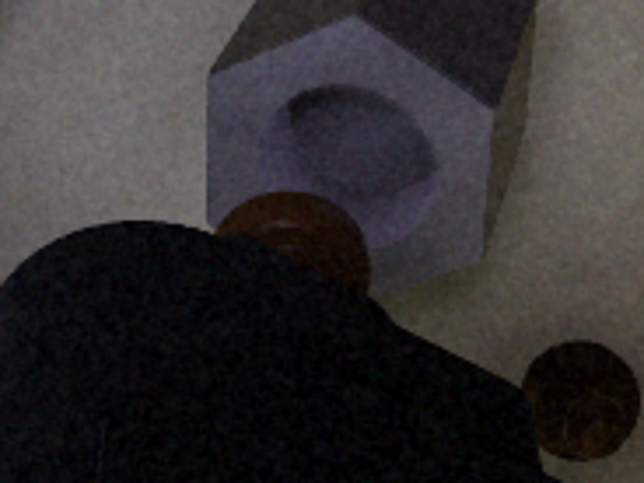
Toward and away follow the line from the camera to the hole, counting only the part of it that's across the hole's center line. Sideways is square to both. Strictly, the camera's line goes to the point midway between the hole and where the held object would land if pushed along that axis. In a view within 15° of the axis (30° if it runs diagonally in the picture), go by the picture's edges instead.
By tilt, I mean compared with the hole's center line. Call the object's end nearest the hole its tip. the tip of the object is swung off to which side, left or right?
left

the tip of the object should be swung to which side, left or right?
right

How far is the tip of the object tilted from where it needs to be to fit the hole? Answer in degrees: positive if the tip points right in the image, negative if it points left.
-15°

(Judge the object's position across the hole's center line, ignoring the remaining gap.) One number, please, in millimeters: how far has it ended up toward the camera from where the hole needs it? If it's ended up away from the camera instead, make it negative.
-4 mm

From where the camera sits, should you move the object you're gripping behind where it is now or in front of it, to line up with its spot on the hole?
In front

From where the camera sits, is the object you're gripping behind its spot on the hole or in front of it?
Behind

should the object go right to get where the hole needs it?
yes

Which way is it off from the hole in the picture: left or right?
Left
